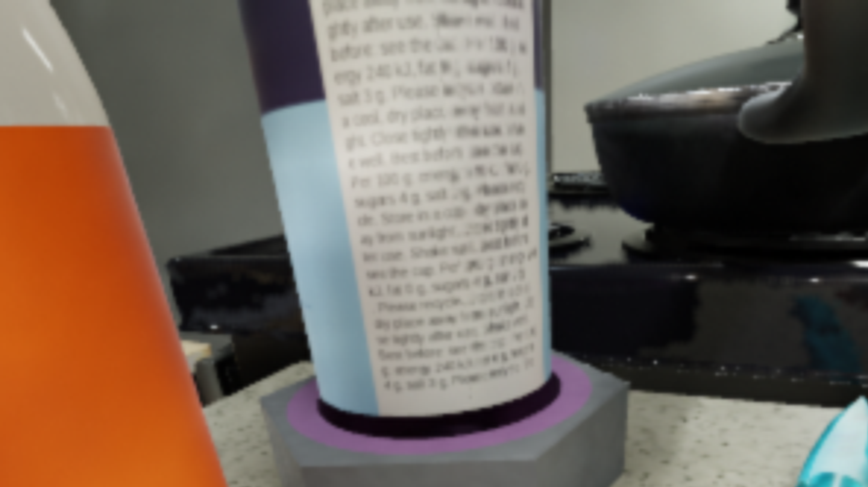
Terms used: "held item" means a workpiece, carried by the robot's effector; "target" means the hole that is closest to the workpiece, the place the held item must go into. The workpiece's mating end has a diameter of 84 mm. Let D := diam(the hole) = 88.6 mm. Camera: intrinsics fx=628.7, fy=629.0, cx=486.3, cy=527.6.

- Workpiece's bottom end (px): [436, 376]
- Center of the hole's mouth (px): [439, 389]
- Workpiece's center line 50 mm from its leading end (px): [419, 225]
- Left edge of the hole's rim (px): [317, 400]
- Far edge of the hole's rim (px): [435, 354]
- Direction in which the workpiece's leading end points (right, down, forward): [0.07, 0.87, 0.49]
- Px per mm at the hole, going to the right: 2.7
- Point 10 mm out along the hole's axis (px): [436, 362]
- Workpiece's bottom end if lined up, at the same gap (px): [438, 378]
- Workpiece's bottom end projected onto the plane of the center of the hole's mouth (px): [437, 387]
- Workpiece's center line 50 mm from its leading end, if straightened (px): [420, 226]
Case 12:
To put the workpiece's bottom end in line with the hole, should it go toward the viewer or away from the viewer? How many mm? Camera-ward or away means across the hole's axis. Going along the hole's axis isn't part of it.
Hard to tell from this view: probably between 8.0 mm toward and 6.0 mm away. I'd look again from closer, or from another side.
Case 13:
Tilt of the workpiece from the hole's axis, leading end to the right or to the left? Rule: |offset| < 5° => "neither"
neither
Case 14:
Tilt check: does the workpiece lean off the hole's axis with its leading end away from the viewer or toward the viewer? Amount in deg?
Toward, 3°
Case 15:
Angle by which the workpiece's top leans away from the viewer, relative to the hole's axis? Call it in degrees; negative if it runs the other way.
3
